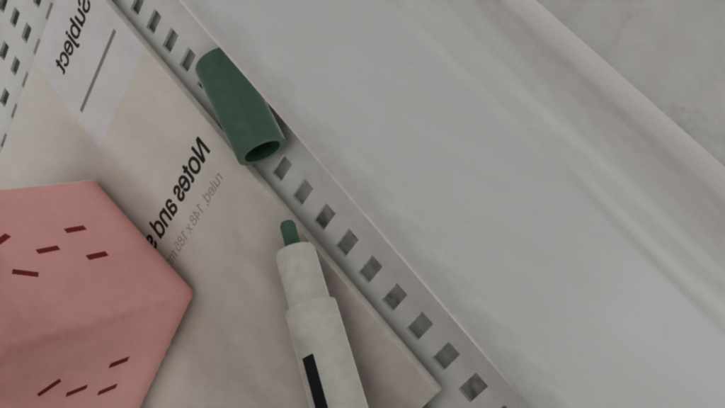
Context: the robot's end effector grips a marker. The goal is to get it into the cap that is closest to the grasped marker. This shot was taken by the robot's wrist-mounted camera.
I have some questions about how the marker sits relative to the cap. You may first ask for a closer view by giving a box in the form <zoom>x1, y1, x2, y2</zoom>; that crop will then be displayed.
<zoom>140, 70, 410, 340</zoom>
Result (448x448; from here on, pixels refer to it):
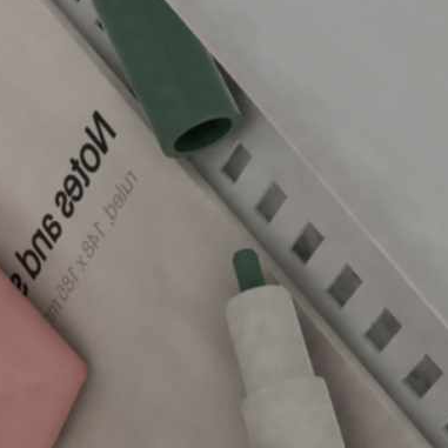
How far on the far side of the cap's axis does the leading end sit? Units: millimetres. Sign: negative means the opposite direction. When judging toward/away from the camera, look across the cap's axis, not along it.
-6
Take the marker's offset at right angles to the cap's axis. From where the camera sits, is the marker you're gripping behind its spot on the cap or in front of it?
In front
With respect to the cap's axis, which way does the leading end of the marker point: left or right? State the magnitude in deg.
9° right
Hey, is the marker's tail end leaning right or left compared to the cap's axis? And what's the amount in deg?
9° left
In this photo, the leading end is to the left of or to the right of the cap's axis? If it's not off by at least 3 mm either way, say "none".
none
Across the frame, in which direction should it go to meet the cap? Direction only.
right
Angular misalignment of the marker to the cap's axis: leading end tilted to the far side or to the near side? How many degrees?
11° to the far side
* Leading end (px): [242, 250]
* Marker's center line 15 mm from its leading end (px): [268, 341]
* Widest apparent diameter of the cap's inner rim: 64 px
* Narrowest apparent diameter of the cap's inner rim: 23 px
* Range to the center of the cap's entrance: 17.0 cm
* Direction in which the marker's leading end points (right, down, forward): [-0.30, -0.86, 0.42]
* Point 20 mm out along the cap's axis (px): [256, 243]
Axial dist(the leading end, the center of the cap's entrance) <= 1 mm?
No
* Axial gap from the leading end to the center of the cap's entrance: 22 mm
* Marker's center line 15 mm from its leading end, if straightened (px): [286, 339]
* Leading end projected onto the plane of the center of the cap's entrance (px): [183, 129]
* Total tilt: 14°
